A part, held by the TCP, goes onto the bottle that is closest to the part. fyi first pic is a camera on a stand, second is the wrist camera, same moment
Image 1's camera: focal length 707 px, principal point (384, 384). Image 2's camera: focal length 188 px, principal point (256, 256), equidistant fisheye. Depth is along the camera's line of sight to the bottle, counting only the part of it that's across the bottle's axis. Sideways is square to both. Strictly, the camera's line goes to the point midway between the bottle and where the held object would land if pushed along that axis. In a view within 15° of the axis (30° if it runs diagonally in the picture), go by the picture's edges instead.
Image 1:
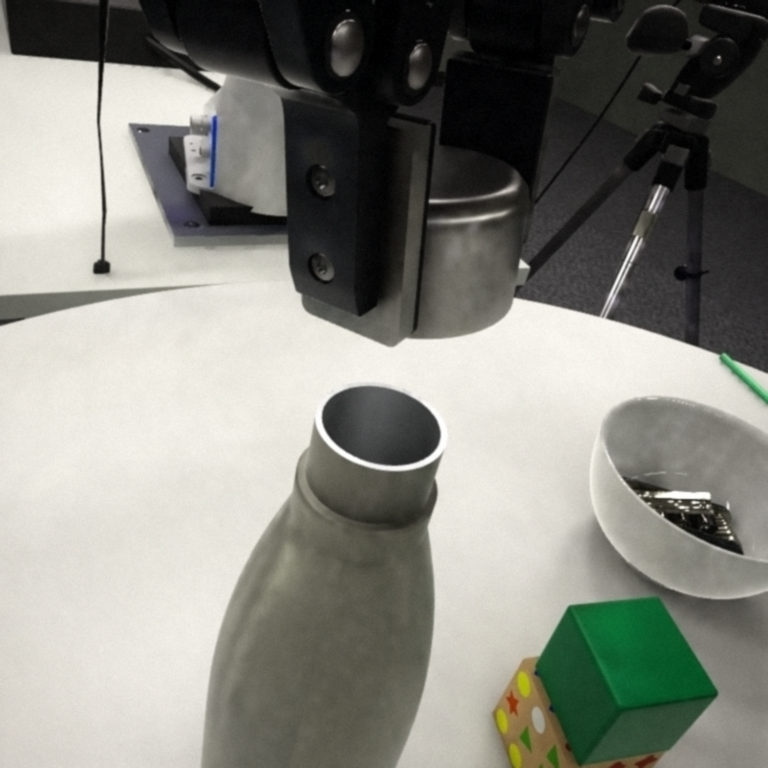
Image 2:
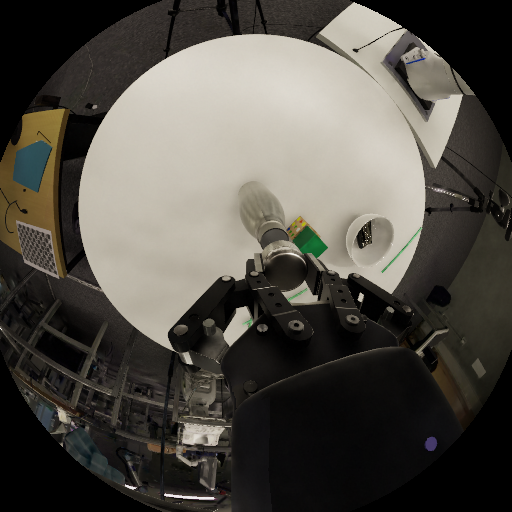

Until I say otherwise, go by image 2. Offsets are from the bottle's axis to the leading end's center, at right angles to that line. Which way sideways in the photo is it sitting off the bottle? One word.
left
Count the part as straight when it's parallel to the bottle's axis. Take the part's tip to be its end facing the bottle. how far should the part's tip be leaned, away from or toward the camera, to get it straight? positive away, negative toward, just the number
-9.0°
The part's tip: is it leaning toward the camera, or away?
away
